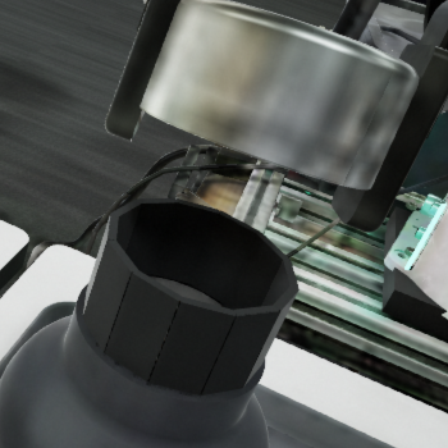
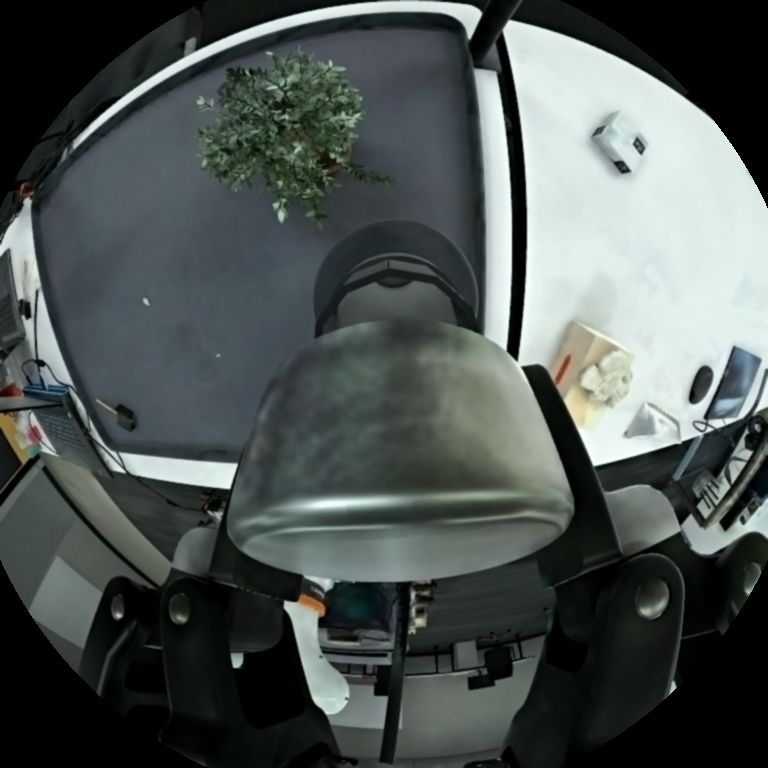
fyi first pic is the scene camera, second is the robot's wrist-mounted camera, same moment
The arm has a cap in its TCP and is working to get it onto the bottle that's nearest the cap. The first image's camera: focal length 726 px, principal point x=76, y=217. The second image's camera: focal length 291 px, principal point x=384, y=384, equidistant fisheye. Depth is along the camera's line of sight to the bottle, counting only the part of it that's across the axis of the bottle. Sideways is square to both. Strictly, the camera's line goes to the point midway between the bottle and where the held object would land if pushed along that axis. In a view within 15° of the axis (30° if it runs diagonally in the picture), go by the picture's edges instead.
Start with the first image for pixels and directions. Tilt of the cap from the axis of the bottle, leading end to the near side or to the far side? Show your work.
If it were straight, the cap would be seen about 69° from end-on
It's seen about 86° from end-on
Its back end leans 86 - 69 = 17° to the far side, so its leading end points to the near side
Final answer: near side

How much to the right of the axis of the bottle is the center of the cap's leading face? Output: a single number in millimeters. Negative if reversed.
1.0

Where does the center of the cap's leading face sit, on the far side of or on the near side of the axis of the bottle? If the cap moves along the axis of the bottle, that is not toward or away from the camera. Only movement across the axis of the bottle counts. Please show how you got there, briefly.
The first image: leading end at x=250, y=144, bottle at x=203, y=250
The second image: leading end at x=397, y=434, bottle at x=397, y=356
Let g be the gap along the axis, d the offset away from the first image's camera, and s the offset to the right in the first image
s ≈ 1.0 mm
In the first image it looks 24.0 mm out along the axis: 0.87 g + 0.49 d = 24.0
In the second image it looks 14.2 mm out along the axis: 0.41 g + 0.91 d + 0.05 s = 14.2
Solving: g = 25.2 mm, d = 4.2 mm
Final answer: far side
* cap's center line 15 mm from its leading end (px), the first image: x=278, y=75
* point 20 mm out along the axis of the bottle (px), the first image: x=234, y=171
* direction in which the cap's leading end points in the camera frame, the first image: [-0.32, 0.92, 0.25]
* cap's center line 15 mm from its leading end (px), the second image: x=401, y=511
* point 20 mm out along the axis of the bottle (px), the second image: x=399, y=399
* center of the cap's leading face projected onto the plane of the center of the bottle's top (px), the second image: x=395, y=371
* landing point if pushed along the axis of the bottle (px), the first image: x=210, y=243
